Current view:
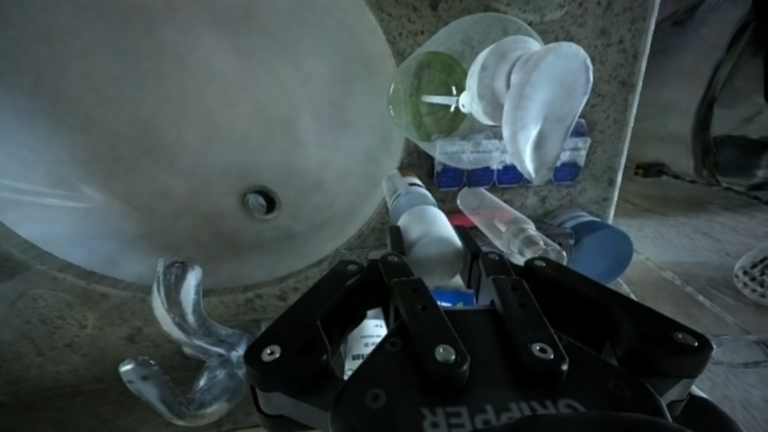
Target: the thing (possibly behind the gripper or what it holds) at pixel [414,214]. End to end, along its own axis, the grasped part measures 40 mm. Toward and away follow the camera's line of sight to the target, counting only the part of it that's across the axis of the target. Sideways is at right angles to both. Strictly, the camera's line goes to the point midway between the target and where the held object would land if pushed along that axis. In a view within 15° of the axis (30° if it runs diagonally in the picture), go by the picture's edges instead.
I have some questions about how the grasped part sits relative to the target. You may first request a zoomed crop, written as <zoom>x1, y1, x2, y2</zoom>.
<zoom>370, 180, 490, 300</zoom>
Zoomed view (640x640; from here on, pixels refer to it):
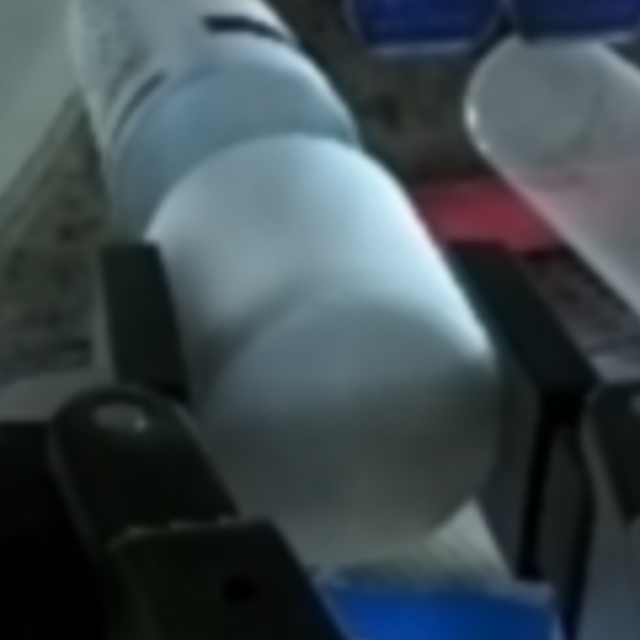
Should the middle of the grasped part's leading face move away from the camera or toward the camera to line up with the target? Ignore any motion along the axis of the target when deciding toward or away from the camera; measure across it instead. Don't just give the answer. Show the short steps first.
Leading end at (279, 264), target at (238, 182)
Gap along the axis ≈ 21.3 mm
Pushed straight on, it lands at (247, 198)
Its miss has a component of 18.4 px away from the camera
Scale that way ≈ 6.63 px/mm
Offset = 18.4 / 6.63 = 2.8 mm
Answer: Toward
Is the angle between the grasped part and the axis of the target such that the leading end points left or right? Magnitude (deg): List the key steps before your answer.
Leading end at (279, 264)
30 mm back along its center line: (322, 385)
If it were straight, that would be at (338, 386)
The difference has a component of 13.9 px left
At about 9.57 px/mm, that's 13.9 / 9.57 = 1.5 mm
Its back end leans asin(1.5 / 30) = 3° that way, so its leading end points right
Answer: 3 deg right
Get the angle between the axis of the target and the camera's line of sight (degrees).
25
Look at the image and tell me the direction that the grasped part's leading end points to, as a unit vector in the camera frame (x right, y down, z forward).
[-0.02, -0.38, 0.93]
